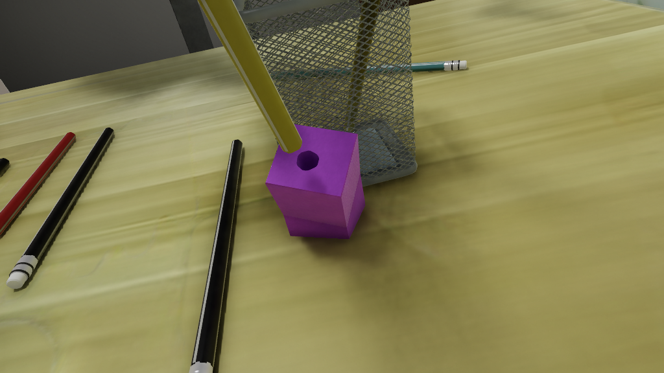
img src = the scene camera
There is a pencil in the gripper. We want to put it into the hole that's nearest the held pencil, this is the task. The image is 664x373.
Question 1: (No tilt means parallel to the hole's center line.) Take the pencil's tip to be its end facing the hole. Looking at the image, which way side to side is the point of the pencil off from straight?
Right
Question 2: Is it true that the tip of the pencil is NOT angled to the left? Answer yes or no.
yes
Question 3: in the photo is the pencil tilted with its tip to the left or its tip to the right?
right
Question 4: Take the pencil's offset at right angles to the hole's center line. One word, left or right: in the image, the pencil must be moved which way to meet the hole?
right
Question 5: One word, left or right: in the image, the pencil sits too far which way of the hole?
left
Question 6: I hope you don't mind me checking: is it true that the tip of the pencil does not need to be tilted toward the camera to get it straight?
Yes
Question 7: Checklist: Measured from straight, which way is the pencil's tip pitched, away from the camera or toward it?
The tip is pitched 16° toward the camera.
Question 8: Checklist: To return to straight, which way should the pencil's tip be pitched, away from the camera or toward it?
The tip should be pitched 16° away from the camera.
